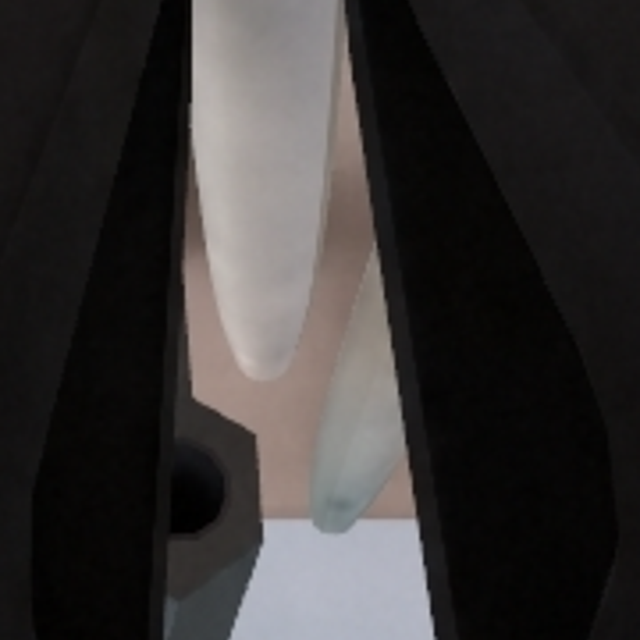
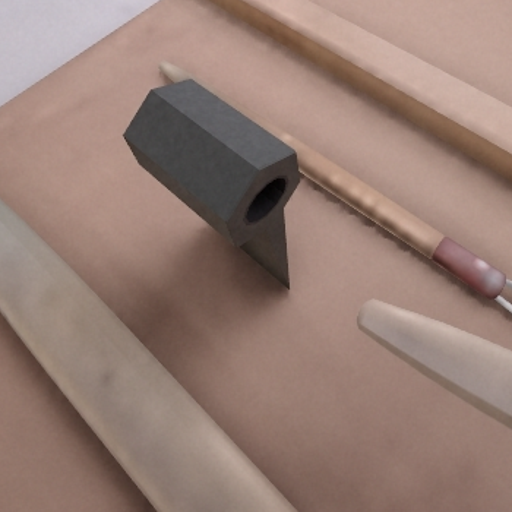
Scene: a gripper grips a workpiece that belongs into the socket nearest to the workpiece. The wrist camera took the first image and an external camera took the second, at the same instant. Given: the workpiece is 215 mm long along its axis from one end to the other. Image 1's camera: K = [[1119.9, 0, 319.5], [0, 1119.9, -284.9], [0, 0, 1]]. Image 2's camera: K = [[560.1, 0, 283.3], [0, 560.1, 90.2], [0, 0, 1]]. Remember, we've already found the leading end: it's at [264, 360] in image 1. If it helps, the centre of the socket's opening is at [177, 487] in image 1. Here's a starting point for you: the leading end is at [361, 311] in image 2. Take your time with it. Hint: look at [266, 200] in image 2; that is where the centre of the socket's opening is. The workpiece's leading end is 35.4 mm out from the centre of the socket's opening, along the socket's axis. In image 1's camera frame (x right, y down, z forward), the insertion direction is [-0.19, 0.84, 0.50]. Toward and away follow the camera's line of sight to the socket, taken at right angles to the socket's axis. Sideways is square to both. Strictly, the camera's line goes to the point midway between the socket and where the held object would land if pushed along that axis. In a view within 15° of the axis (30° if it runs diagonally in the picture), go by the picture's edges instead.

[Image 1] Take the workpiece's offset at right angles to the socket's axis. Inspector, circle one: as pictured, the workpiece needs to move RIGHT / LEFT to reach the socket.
Left
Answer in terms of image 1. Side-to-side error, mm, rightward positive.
7 mm
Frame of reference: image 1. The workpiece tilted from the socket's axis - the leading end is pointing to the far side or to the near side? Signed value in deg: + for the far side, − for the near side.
10
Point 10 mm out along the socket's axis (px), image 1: [185, 452]
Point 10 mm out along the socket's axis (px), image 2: [296, 222]
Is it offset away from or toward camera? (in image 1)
Away
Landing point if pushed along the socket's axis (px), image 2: [246, 218]
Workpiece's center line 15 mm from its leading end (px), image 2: [427, 345]
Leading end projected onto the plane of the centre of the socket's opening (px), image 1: [224, 490]
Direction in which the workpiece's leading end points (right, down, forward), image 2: [-0.83, -0.27, 0.49]
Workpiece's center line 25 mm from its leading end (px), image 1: [262, 273]
